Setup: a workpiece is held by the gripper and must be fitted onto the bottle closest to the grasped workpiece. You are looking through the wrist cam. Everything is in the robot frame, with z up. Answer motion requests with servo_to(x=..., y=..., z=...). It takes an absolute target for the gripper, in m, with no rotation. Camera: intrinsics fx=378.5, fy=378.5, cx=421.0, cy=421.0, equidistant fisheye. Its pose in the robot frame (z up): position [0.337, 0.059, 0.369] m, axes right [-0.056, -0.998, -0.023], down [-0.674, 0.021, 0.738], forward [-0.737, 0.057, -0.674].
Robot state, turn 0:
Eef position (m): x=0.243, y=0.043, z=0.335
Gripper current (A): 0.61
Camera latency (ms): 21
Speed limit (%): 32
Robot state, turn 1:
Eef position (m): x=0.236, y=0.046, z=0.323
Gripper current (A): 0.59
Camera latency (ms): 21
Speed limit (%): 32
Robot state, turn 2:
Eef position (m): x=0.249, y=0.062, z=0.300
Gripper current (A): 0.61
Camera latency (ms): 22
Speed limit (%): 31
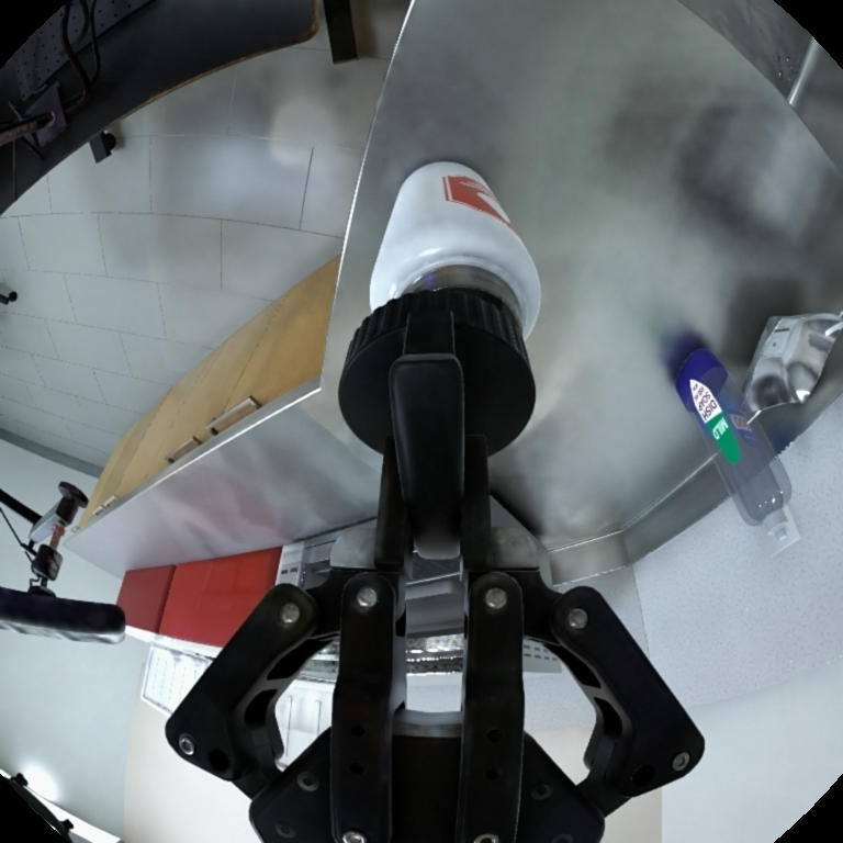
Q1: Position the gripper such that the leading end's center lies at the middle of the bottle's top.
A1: servo_to(x=0.243, y=0.052, z=0.273)
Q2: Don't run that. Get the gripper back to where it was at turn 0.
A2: servo_to(x=0.243, y=0.043, z=0.335)
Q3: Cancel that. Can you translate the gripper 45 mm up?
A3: servo_to(x=0.249, y=0.062, z=0.345)
